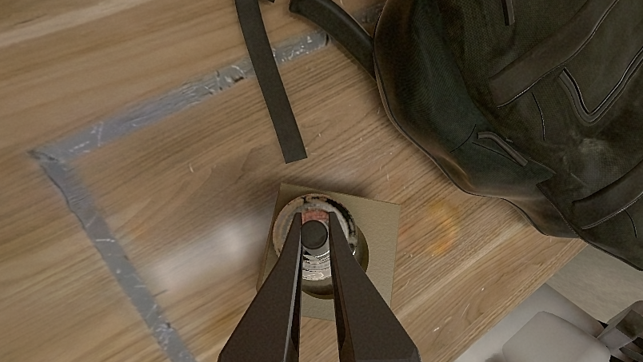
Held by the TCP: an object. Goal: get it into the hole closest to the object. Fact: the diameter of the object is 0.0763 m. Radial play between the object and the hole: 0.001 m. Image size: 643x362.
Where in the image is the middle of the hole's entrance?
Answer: (327, 254)

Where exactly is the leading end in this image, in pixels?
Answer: (315, 235)

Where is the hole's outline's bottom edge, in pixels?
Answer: (328, 299)

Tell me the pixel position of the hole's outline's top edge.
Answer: (327, 212)

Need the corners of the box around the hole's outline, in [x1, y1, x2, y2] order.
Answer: [285, 212, 368, 299]

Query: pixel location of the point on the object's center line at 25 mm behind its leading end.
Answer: (314, 235)

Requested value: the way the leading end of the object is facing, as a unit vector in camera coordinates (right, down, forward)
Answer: [0.01, 0.19, 0.98]

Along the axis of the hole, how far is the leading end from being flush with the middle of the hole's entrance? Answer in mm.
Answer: Can't tell exactly when looking along the axis: about 0 to 12 mm. A look from the side would help.

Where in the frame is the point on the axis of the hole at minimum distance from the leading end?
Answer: (329, 255)

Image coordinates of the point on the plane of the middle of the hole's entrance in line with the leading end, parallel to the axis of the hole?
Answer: (314, 235)

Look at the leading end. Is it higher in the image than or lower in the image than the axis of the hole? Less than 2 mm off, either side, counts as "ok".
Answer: Higher

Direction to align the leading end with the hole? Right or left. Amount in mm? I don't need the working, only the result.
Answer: 12.7 mm right

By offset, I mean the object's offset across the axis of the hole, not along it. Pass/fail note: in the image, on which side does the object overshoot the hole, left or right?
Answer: Left

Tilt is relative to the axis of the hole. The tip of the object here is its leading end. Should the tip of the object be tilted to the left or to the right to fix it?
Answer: The tip should be tilted to the left.
